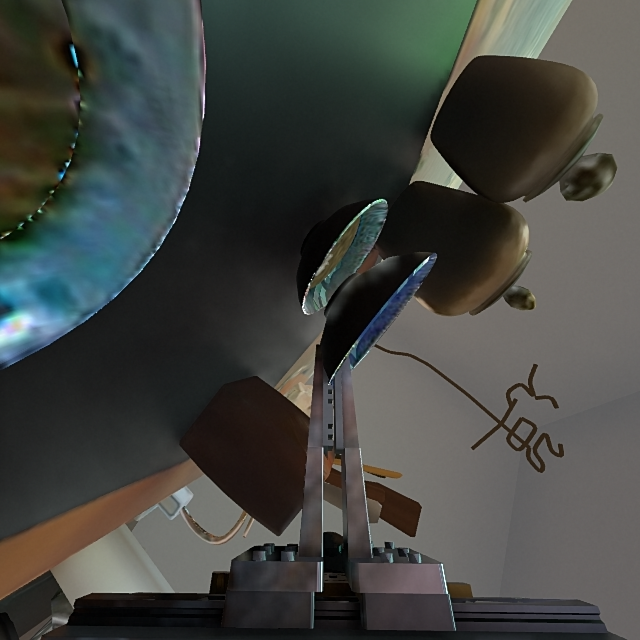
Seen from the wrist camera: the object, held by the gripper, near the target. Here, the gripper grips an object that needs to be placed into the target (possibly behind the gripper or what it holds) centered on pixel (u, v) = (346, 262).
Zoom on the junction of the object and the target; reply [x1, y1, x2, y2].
[100, 130, 440, 470]
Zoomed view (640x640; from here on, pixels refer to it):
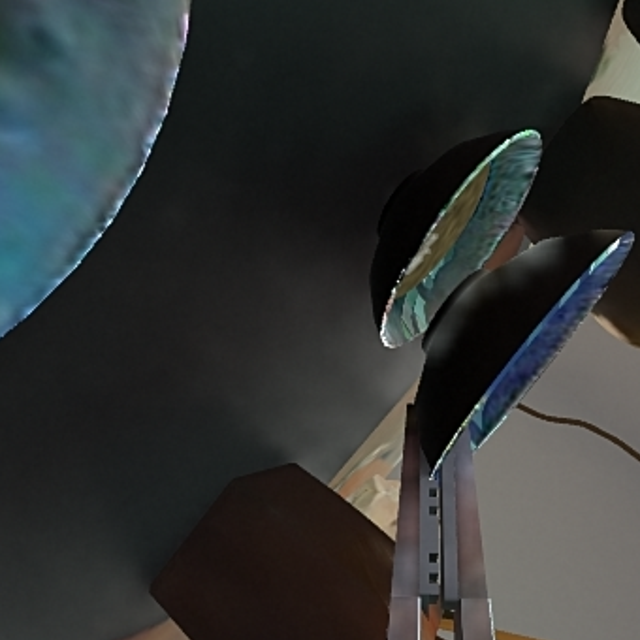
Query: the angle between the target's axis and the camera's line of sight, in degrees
76
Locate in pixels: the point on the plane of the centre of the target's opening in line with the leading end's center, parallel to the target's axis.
(411, 278)
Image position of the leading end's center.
(455, 311)
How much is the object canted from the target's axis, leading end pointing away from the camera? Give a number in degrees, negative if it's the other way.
4
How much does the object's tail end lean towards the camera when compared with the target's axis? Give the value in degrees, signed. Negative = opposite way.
4
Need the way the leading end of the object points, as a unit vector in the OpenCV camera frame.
[-0.75, -0.61, 0.27]
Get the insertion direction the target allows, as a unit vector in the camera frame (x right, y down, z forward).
[-0.77, -0.61, 0.20]
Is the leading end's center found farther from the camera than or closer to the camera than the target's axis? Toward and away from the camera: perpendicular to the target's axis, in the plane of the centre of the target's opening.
closer
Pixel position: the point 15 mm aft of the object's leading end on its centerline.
(496, 342)
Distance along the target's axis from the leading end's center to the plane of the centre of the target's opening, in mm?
16.3 mm
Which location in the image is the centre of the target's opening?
(464, 249)
